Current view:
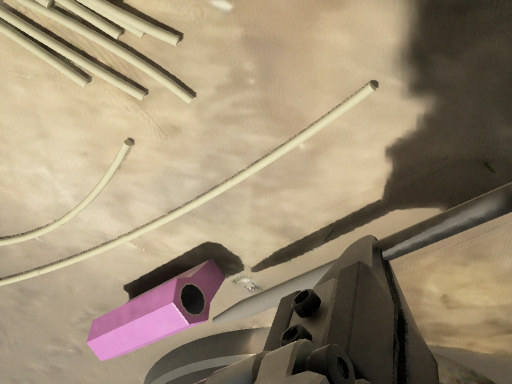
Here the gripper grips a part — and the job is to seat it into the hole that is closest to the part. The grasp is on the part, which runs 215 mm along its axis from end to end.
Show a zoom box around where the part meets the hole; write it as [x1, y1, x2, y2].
[160, 260, 270, 370]
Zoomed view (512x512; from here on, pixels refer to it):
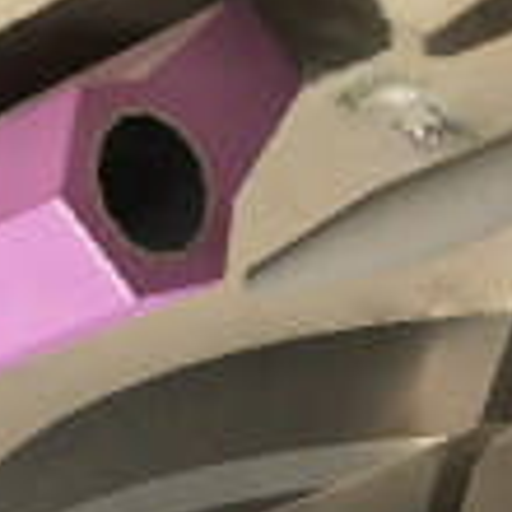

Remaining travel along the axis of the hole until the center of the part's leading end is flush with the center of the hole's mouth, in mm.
1 mm

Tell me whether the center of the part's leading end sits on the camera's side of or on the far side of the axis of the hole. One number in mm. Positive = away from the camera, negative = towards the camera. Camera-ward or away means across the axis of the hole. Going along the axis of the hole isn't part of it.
5

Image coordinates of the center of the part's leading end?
(255, 284)

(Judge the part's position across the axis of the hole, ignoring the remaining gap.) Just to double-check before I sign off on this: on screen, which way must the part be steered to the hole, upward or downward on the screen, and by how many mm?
Upward, 9 mm

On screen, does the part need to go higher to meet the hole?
Yes

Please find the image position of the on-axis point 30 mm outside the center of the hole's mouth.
(464, 41)

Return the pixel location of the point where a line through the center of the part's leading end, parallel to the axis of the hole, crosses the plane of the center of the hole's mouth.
(246, 288)

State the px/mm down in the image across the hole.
14.3

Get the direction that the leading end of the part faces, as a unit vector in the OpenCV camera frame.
[-0.71, 0.43, 0.56]

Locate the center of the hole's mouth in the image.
(153, 182)
